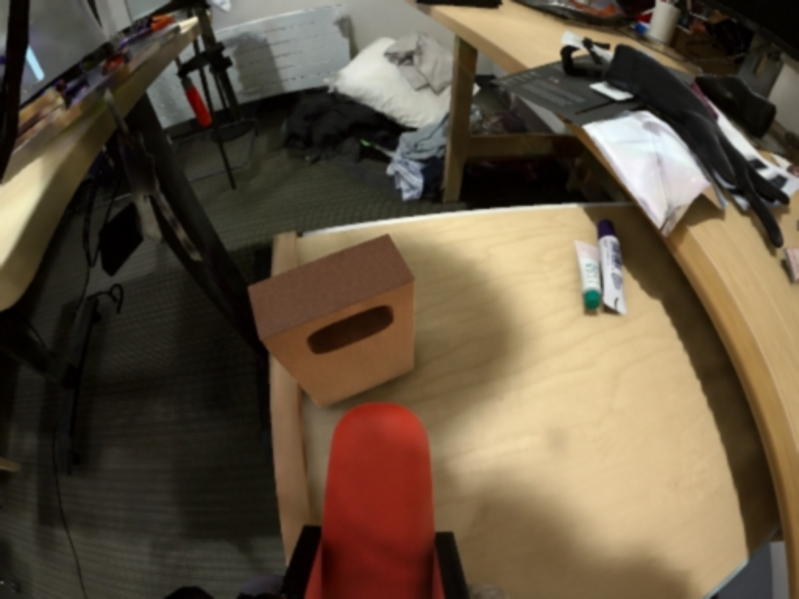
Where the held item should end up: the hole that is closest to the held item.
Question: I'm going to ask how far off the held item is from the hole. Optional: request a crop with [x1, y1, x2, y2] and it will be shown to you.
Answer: [310, 209, 700, 599]
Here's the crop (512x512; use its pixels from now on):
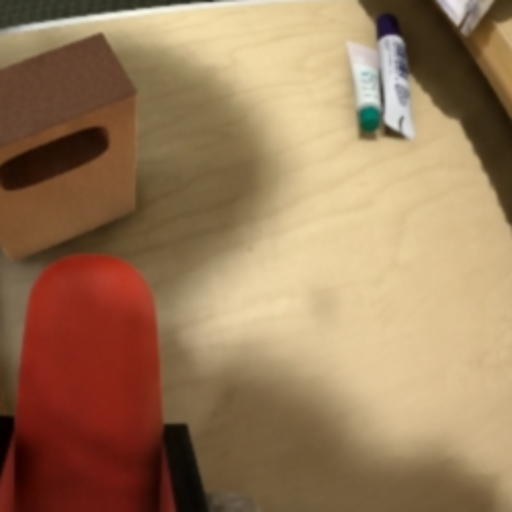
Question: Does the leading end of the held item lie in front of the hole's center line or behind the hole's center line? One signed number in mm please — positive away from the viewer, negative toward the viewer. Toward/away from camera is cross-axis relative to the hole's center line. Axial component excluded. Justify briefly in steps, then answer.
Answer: Leading end at (93, 255), hole at (53, 160)
Gap along the axis ≈ 29.8 mm
Pushed straight in, it lands at (55, 167)
Its miss has a component of 7.1 px away from the viewer
Scale that way ≈ 1.56 px/mm
Offset = 7.1 / 1.56 = 4.6 mm
=> 4.6
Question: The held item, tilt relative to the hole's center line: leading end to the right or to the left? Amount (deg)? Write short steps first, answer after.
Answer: Leading end at (93, 255)
50 mm back along its center line: (88, 432)
If it were straight, that would be at (173, 420)
The difference has a component of 83.6 px to the left
At about 3.83 px/mm, that's 83.6 / 3.83 = 21.8 mm
Its tail end leans asin(21.8 / 50) = 26° that way, so its leading end points to the right
=> right, 26°
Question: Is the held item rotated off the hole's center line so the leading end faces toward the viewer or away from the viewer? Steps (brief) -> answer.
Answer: If it were straight, the held item would be seen about 75° from end-on
It's seen about 84° from end-on
Its tail end leans 84 - 75 = 9° away from the viewer, so its leading end points toward the viewer
=> toward
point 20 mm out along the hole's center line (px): (79, 219)
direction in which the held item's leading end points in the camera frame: [0.02, -0.92, 0.40]
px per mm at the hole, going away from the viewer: 1.6
